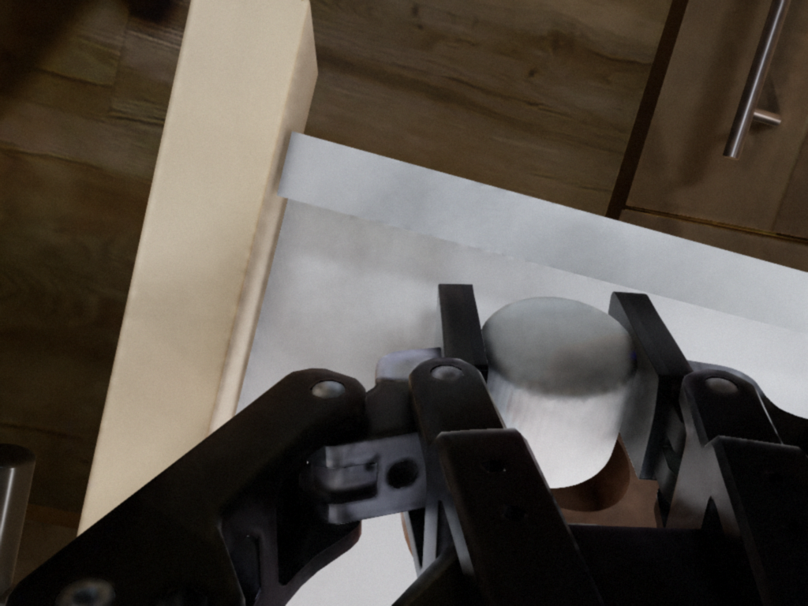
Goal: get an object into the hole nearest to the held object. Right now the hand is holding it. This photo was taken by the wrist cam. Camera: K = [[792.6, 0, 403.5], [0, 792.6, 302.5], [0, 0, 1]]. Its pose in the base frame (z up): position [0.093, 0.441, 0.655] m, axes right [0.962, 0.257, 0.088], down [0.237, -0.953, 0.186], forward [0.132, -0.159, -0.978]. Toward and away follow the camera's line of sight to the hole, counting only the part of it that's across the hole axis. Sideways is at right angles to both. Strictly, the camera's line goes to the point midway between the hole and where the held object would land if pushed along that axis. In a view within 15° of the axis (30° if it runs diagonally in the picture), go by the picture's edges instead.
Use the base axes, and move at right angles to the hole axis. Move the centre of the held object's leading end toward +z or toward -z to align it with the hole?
-z
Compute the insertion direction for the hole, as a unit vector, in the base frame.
[0.00, -0.90, -0.44]
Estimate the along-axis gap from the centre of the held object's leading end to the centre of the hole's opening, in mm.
4.5 mm
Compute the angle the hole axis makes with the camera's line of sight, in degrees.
50°
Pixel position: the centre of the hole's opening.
[558, 447]
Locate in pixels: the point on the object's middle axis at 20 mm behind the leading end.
[551, 354]
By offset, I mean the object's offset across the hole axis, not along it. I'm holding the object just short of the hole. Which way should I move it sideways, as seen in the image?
Right.
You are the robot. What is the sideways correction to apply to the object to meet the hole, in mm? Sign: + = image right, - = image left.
+5.6 mm
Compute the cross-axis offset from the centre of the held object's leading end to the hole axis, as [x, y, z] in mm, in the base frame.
[6.5, 0.3, -0.6]
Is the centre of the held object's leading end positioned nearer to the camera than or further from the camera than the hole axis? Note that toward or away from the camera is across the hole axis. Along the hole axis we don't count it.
nearer
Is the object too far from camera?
No
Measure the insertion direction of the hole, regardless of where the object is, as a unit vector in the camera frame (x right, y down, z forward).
[-0.27, 0.77, 0.57]
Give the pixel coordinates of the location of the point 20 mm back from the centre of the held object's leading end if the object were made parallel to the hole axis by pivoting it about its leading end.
[576, 356]
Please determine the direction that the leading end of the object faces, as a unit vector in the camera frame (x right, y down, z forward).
[-0.03, 0.80, 0.60]
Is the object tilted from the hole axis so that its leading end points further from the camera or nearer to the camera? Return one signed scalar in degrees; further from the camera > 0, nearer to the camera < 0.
7
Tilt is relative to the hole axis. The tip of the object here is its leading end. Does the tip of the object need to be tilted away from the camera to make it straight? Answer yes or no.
no
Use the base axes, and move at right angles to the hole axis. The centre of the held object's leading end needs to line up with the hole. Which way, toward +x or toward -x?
+x
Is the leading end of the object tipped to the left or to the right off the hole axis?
right
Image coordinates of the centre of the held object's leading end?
[537, 428]
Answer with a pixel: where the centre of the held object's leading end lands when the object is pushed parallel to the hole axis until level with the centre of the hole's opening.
[529, 443]
